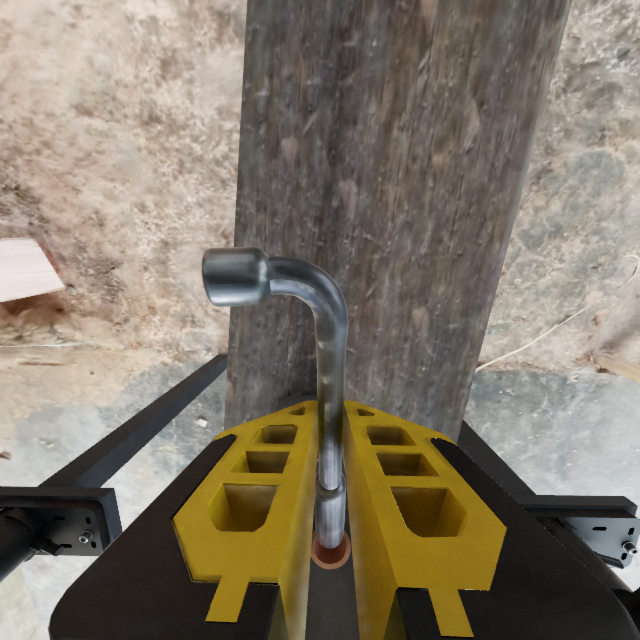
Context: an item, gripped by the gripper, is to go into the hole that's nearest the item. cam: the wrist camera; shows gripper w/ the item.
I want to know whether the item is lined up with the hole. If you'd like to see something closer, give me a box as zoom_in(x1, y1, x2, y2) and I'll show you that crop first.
zoom_in(200, 420, 410, 630)
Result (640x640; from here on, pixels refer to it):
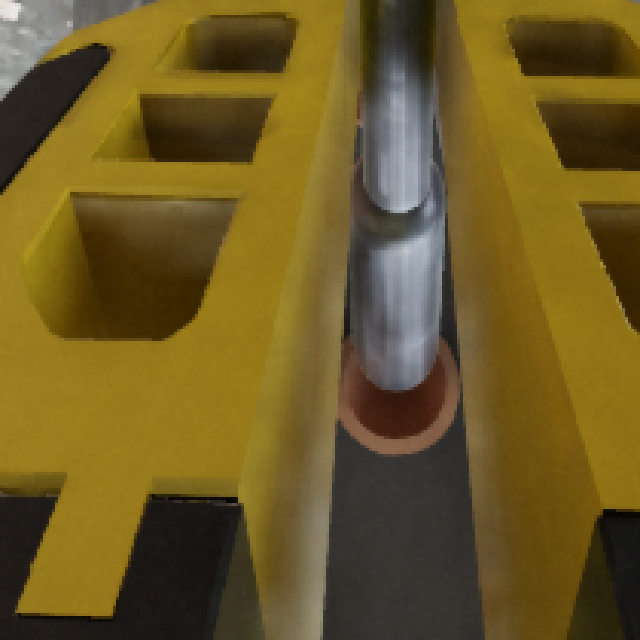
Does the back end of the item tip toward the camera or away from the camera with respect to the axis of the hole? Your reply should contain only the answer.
toward
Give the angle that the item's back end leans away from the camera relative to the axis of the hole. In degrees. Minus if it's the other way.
-13
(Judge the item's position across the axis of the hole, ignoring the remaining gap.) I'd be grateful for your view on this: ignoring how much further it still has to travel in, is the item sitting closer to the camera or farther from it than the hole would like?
farther
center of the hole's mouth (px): [395, 379]
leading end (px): [395, 339]
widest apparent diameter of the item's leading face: 107 px
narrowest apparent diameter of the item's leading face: 86 px
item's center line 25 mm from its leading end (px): [393, 243]
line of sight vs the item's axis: 25°
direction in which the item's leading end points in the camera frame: [0.03, 0.92, 0.39]
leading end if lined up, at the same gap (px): [395, 367]
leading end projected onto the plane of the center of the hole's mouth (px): [395, 350]
